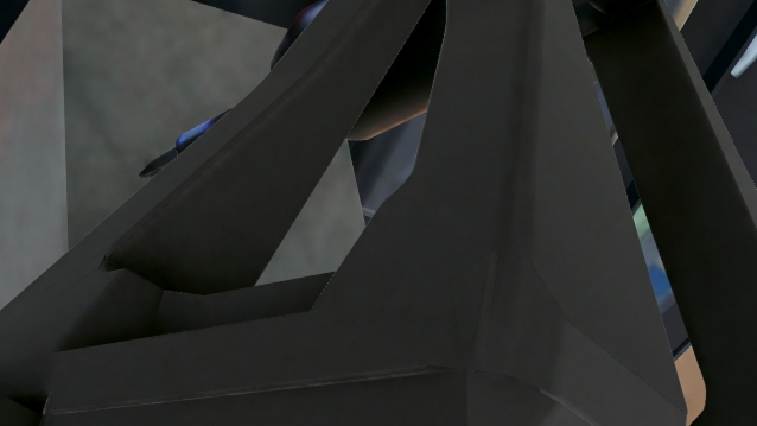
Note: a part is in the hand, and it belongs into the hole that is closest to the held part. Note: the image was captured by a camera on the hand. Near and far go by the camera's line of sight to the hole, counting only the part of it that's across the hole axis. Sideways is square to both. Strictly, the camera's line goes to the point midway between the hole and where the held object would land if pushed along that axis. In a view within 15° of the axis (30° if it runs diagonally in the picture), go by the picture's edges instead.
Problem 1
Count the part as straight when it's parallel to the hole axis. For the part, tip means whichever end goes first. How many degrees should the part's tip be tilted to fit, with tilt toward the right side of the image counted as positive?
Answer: 16°
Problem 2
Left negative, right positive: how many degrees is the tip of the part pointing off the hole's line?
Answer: -16°
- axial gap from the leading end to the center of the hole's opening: 1.5 mm
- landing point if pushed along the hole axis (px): (136, 181)
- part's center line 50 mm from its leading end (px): (409, 35)
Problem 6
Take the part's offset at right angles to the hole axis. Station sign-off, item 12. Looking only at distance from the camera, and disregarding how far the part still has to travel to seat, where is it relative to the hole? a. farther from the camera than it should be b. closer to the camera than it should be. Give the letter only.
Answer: b
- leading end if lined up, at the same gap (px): (167, 162)
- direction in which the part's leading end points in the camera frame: [-0.76, 0.42, 0.49]
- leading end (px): (141, 175)
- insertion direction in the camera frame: [-0.57, 0.62, 0.55]
